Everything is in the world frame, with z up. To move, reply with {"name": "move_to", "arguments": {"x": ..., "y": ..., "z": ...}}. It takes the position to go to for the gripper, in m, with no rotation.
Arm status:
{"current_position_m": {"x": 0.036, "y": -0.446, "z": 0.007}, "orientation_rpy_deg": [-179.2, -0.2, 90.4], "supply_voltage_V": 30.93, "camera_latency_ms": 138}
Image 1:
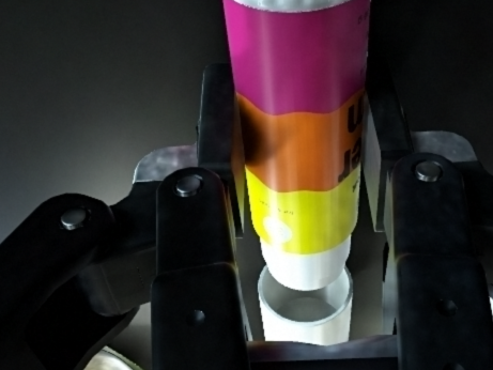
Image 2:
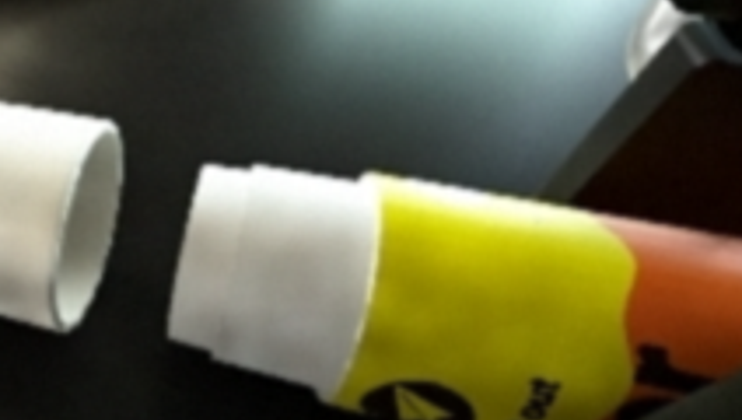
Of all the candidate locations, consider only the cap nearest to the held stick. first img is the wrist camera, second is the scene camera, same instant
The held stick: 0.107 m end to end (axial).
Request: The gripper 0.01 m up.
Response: {"name": "move_to", "arguments": {"x": 0.036, "y": -0.446, "z": 0.017}}
